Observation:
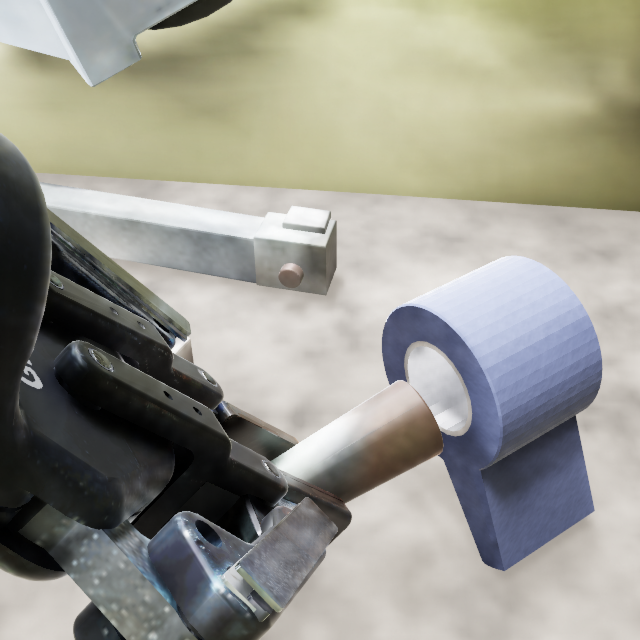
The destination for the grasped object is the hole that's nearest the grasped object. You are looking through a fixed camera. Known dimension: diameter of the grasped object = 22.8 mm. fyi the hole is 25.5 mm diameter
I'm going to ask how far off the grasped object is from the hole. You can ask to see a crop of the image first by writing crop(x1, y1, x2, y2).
crop(230, 240, 550, 560)
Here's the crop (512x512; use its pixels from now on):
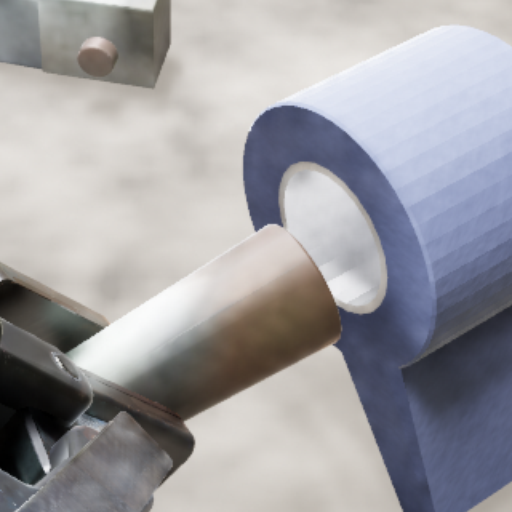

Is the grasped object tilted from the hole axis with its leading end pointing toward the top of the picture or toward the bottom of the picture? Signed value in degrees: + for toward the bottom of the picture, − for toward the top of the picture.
-2

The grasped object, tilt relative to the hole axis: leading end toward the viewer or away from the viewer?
Toward

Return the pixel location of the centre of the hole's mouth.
x=331, y=238

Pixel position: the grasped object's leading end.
x=304, y=281

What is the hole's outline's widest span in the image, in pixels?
150

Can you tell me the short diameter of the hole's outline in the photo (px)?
75

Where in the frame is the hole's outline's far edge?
x=299, y=255

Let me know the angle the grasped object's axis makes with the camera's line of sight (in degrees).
73

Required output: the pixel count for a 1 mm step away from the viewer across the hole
2.9

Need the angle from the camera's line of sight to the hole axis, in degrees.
60

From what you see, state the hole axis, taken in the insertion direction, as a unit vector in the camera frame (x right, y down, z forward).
[0.82, -0.38, 0.44]

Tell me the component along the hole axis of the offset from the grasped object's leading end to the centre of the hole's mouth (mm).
8

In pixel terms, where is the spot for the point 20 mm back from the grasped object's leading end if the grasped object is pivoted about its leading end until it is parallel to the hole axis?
x=210, y=332

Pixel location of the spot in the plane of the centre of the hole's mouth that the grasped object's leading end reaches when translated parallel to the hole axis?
x=341, y=261
